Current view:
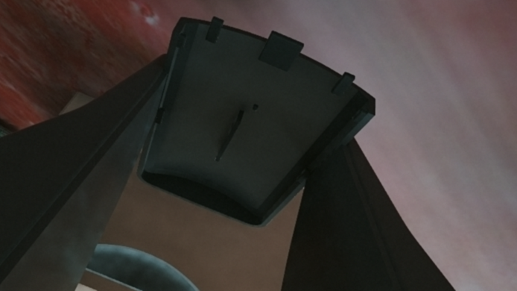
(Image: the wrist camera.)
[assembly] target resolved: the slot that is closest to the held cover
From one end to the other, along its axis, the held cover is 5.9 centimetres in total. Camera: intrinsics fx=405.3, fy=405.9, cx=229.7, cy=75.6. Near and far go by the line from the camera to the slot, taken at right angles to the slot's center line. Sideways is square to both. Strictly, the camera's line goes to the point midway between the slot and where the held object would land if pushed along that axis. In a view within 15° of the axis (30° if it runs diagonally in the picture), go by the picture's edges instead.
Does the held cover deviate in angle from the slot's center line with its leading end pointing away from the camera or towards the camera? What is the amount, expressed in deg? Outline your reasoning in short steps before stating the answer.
Leading end at (202, 193)
50 mm back along its center line: (266, 79)
If it were straight, that would be at (278, 61)
The difference has a component of 20.3 px towards the camera
At about 3.11 px/mm, that's 20.3 / 3.11 = 6.5 mm
Its back end leans asin(6.5 / 50) = 7° that way, so its leading end points away from the camera
Answer: 7 degrees away
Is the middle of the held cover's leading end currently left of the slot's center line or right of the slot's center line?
right
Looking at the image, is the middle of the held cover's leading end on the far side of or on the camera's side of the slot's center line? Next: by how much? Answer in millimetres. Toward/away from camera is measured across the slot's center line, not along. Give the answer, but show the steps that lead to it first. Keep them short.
Leading end at (202, 193), slot at (142, 271)
Gap along the axis ≈ 37.6 mm
Pushed straight in, it lands at (168, 252)
Its miss has a component of 29.5 px away from the camera
Scale that way ≈ 3.15 px/mm
Offset = 29.5 / 3.15 = 9.4 mm
Answer: 9.4 mm to the far side
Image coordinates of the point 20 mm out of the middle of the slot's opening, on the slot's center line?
(156, 243)
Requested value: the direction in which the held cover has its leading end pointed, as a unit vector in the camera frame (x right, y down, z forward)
[-0.29, 0.63, 0.73]
